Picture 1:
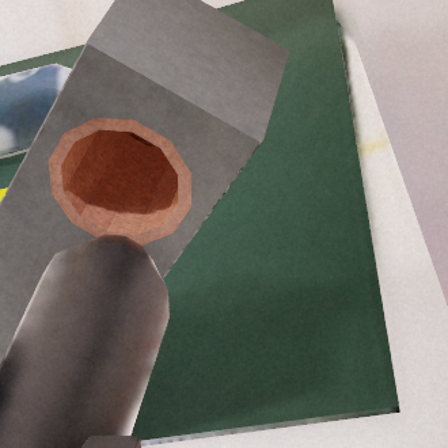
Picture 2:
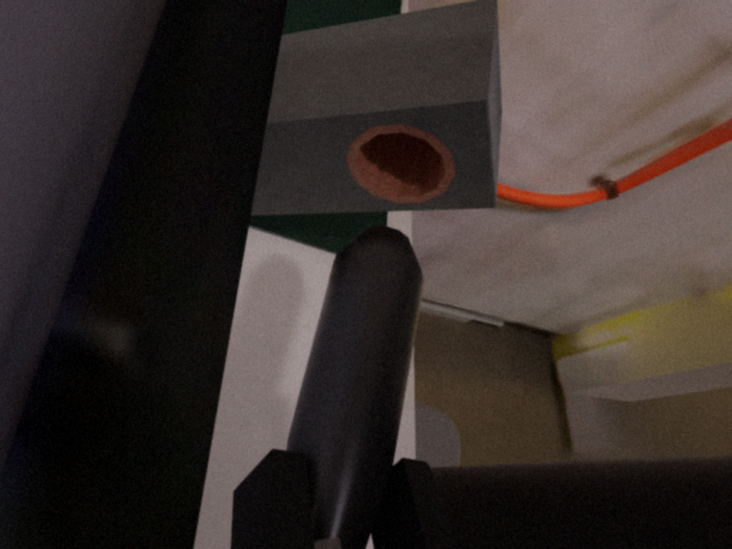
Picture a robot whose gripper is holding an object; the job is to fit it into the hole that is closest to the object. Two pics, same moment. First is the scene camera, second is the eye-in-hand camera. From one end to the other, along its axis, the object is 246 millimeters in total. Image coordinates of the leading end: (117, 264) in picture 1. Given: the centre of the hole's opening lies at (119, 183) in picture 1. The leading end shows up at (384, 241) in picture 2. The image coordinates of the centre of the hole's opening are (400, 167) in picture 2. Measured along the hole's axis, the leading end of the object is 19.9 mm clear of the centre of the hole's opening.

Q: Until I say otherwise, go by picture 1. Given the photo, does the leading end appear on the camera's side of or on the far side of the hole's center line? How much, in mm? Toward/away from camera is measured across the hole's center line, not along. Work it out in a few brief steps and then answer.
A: Picture 1: leading end at (117, 264), hole at (119, 183)
Picture 2: leading end at (384, 241), hole at (400, 167)
Let g be the gap along the axis, d the offset away from picture 1's camera, and s the offset to the right in picture 1
s ≈ 6.3 mm
In picture 1 it looks 13.7 mm out along the axis: 0.56 g + 0.83 d - 0.02 s = 13.7
In picture 2 it looks 0.1 mm across the axis (right is positive): -0.89 d + 0.46 s = 0.1
Solving: g = 20.0 mm, d = 3.1 mm
Answer: 3.1 mm to the far side
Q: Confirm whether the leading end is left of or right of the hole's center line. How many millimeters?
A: 6.3 mm right
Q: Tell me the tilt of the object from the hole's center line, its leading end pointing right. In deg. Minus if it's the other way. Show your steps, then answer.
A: Leading end at (117, 264)
30 mm back along its center line: (75, 372)
If it were straight, that would be at (71, 368)
The difference has a component of 4.9 px right
At about 6.15 px/mm, that's 4.9 / 6.15 = 0.8 mm
Its tail end leans asin(0.8 / 30) = 2° that way, so its leading end points left
Answer: -2
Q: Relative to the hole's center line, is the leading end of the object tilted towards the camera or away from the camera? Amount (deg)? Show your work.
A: Leading end at (117, 264)
30 mm back along its center line: (75, 372)
If it were straight, that would be at (71, 368)
The difference has a component of 2.4 px away from the camera
At about 4.4 px/mm, that's 2.4 / 4.4 = 0.5 mm
Its tail end leans asin(0.5 / 30) = 1° that way, so its leading end points towards the camera
Answer: 1° towards
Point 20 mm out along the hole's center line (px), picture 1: (92, 238)
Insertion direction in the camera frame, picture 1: [0.33, -0.50, 0.80]
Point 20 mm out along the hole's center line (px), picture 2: (387, 225)
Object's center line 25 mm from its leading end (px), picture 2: (366, 327)
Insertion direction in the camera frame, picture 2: [0.19, -0.84, 0.50]
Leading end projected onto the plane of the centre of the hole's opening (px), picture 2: (396, 184)
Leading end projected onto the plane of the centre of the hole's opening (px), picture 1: (142, 208)
